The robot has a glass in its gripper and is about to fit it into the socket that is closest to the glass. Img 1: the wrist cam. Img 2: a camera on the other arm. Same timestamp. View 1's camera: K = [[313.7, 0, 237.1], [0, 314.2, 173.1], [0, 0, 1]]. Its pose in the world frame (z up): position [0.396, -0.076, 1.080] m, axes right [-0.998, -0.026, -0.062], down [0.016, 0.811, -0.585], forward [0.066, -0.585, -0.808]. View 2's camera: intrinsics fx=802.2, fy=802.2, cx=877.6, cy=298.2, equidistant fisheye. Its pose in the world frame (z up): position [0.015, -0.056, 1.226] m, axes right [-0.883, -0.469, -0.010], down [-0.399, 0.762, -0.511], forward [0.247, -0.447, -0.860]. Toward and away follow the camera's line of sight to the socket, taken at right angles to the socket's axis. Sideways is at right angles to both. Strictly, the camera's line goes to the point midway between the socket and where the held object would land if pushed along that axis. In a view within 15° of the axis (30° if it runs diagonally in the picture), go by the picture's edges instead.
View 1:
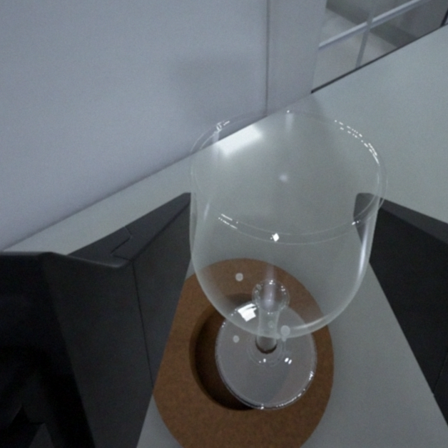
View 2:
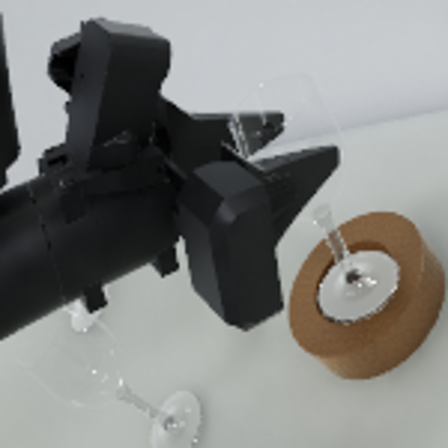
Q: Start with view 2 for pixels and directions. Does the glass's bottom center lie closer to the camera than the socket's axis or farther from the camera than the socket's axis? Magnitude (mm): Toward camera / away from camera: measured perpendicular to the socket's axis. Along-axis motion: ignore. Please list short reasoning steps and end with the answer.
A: Bottom at (359, 287), socket at (352, 280)
Gap along the axis ≈ 5.1 mm
Pushed straight in, it lands at (363, 291)
Its miss has a component of 15.6 px closer to the camera
Scale that way ≈ 1.06 px/mm
Offset = 15.6 / 1.06 = 14.7 mm
Final answer: 14.7 mm closer
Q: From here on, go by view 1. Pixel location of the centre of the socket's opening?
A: (240, 346)
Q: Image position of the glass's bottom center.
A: (265, 349)
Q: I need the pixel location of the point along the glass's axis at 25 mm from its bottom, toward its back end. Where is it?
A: (267, 332)
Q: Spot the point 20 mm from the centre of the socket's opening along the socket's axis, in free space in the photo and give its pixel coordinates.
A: (238, 341)
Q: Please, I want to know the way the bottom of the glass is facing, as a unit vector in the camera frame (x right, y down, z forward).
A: [0.03, 0.73, 0.69]
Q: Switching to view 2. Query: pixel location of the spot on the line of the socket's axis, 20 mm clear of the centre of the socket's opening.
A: (336, 262)
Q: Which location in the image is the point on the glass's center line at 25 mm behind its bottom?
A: (344, 259)
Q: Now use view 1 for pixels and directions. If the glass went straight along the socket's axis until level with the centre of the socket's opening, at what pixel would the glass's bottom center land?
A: (265, 350)
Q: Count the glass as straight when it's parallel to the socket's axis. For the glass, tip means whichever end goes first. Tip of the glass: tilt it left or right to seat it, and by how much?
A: Right by 2°
